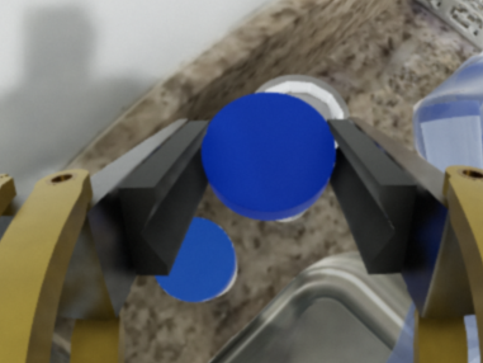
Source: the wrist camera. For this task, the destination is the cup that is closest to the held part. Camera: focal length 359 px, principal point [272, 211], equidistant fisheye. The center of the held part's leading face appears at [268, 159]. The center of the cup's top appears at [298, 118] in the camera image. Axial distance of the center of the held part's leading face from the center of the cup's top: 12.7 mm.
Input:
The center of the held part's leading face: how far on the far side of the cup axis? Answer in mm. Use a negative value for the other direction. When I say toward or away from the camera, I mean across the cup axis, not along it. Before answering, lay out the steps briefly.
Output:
Leading end at [268, 159], cup at [298, 118]
Gap along the axis ≈ 12.7 mm
Pushed straight on, it lands at [268, 172]
Its miss has a component of 55.9 px to the near side
Scale that way ≈ 2.22 px/mm
Offset = 55.9 / 2.22 = 25.2 mm
Answer: -25.2

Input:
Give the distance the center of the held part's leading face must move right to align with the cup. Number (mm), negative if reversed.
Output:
10.0

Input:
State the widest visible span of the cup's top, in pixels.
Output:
93 px

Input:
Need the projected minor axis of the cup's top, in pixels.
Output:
80 px

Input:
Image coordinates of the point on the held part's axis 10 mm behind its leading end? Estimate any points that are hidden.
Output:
[268, 146]

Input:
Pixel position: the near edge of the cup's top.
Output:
[294, 161]

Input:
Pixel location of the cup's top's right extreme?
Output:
[344, 124]

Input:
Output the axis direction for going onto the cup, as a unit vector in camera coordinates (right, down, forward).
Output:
[-0.01, 0.25, 0.97]

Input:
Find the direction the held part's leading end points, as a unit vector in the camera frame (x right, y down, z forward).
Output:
[-0.01, 0.29, 0.96]

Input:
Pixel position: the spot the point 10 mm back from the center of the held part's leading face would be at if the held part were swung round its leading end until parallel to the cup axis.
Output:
[268, 147]
